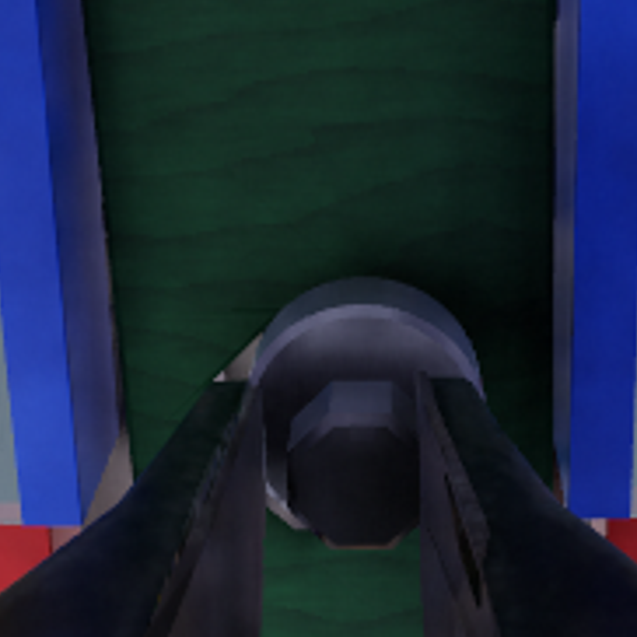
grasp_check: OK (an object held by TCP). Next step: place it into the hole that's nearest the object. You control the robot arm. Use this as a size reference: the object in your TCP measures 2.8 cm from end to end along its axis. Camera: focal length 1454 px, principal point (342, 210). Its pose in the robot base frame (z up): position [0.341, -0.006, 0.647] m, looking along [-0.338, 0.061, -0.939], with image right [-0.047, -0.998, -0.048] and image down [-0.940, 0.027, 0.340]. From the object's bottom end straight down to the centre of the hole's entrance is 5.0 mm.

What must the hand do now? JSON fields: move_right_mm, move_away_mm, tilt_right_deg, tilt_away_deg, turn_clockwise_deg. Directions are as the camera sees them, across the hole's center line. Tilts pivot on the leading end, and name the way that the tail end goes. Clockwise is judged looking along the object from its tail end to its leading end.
{"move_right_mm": -2.7, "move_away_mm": 8.4, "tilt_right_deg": 0, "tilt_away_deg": 7, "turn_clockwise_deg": 0}

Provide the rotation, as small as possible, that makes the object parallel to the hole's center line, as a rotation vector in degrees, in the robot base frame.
[-1, -7, 0]

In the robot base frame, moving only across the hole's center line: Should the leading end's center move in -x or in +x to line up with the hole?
-x

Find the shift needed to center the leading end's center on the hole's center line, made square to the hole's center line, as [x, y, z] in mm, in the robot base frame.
[-8.0, 3.8, 0.0]

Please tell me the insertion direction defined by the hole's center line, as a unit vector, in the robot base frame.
[0.00, 0.00, -1.00]

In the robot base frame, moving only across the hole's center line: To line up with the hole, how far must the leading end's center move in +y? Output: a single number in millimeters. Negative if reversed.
3.8

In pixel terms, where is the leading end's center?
(365, 385)

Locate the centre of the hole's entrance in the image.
(337, 427)

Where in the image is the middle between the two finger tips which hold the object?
(357, 359)

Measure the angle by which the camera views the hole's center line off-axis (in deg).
28.6°

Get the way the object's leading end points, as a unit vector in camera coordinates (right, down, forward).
[0.03, -0.22, 0.97]

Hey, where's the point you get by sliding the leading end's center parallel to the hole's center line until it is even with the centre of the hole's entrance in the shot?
(366, 365)

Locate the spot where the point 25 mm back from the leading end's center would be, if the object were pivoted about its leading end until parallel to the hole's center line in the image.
(356, 501)

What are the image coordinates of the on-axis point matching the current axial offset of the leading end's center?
(335, 448)
